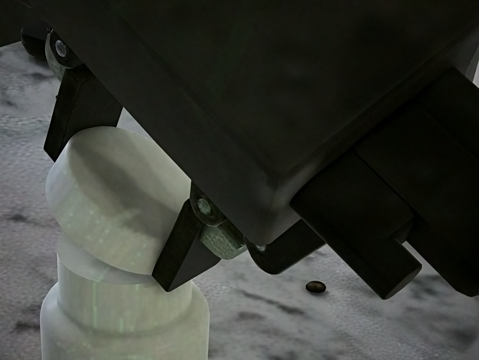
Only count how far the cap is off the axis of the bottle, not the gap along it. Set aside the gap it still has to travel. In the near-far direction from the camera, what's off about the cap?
It's too near the camera.
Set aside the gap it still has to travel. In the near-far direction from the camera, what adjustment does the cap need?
Move it farther from the camera.
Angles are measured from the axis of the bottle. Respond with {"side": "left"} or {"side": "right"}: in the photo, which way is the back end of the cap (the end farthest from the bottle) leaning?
{"side": "right"}
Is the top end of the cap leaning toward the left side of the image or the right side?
Right side
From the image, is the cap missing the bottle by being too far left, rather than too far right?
Yes
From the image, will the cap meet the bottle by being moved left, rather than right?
No
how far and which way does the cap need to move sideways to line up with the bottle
2 mm right
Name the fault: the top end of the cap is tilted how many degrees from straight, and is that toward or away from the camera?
10 degrees toward the camera
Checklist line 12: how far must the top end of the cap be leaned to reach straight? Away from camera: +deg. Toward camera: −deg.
10°
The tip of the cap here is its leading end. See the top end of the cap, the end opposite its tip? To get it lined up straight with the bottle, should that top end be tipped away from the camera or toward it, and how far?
Away from the camera, 10 degrees.
